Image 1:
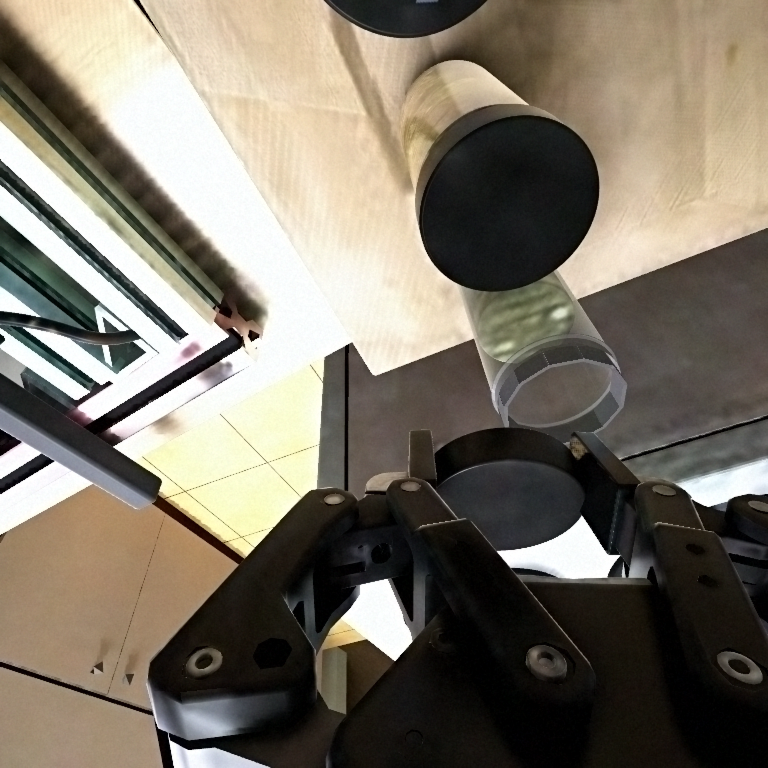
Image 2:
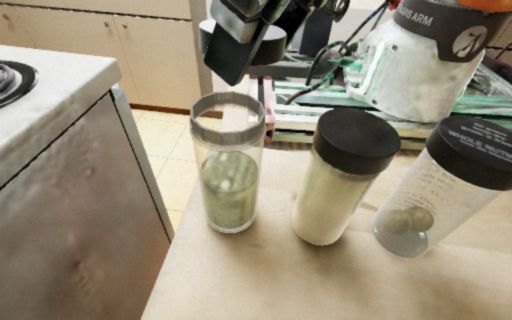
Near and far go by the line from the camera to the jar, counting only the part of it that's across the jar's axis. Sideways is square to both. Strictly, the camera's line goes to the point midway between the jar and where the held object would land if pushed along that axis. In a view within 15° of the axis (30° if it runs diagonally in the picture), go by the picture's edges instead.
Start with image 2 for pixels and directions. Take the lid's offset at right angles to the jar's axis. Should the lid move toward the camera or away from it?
toward

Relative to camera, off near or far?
Far

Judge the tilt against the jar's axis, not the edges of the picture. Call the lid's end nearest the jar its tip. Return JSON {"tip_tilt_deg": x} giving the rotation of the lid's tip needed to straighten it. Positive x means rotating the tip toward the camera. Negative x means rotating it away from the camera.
{"tip_tilt_deg": -4.8}

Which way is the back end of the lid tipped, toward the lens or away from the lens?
Away from the lens

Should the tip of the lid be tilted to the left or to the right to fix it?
The tip should be tilted to the right.

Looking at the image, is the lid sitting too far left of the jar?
No

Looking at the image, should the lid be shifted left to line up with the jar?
Yes

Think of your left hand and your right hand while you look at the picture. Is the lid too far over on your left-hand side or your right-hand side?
It's too far over on the right-hand side.
